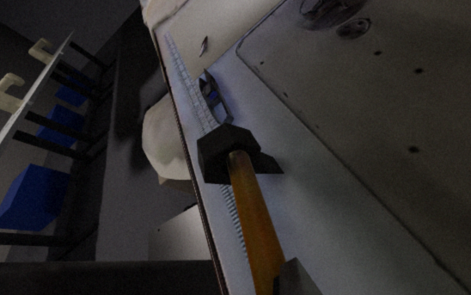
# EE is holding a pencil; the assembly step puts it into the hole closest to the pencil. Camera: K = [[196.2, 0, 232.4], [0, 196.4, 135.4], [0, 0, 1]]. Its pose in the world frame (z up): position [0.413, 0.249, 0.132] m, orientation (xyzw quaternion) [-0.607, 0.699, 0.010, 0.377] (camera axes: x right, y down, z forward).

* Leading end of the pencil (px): (237, 157)
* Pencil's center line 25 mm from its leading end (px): (248, 195)
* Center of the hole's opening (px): (232, 166)
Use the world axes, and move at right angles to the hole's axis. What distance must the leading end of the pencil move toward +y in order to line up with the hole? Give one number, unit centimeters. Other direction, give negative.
+0.68
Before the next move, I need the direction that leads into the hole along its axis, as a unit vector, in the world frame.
[0.90, 0.44, 0.00]
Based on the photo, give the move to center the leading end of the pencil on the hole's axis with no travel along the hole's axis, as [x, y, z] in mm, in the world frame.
[-3.3, 6.8, -9.3]
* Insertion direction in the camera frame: [-0.35, -0.65, 0.67]
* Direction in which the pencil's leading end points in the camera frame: [-0.16, -0.52, 0.84]
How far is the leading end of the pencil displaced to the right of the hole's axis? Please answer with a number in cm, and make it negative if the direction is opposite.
+0.41
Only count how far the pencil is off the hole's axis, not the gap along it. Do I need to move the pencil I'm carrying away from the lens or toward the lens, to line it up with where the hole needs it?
I need to move it away from the lens.
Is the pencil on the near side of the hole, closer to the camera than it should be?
Yes
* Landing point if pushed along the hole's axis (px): (234, 152)
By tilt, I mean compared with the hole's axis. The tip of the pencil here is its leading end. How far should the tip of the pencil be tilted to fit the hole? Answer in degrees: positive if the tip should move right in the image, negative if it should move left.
-7°
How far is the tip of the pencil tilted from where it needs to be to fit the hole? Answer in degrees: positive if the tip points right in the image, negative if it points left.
+7°
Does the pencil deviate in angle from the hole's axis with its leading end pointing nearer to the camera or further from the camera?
Further
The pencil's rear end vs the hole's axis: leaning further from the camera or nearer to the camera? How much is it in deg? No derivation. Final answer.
15° nearer
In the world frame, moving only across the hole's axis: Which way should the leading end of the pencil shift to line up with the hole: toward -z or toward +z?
-z
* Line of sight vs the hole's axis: 56°
